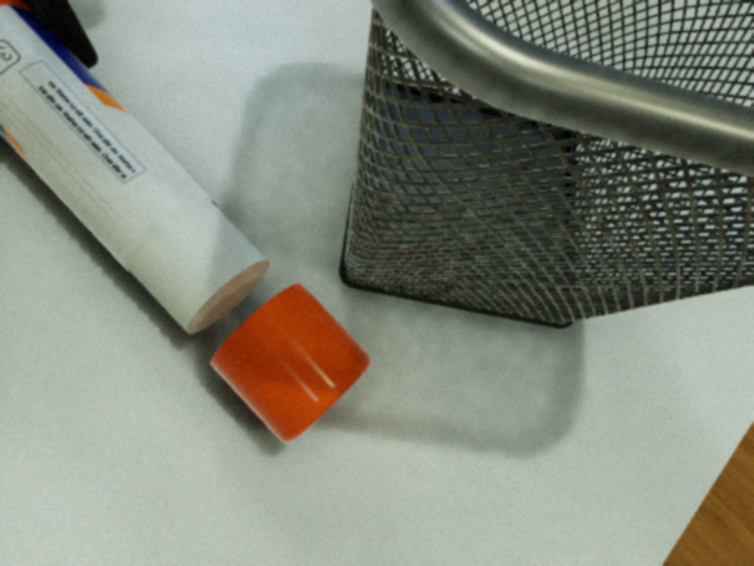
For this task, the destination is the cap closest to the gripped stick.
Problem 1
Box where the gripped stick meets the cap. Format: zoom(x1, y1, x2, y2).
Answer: zoom(20, 0, 420, 400)
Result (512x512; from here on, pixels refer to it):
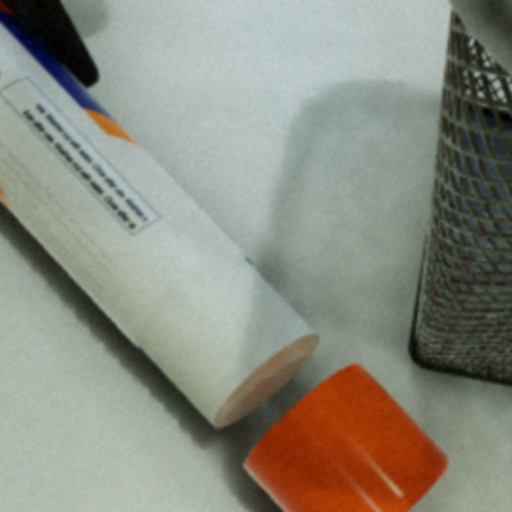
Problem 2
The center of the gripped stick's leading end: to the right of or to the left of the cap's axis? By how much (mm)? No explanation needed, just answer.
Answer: left, 0.5 mm
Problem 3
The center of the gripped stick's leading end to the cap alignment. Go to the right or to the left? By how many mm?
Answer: right, 0.5 mm
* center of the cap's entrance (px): (303, 414)
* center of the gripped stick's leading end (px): (268, 381)
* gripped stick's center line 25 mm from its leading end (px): (177, 284)
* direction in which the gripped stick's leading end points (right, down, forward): [0.69, 0.72, -0.07]
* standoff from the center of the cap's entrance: 9.3 mm
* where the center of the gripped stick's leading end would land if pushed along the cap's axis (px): (302, 417)
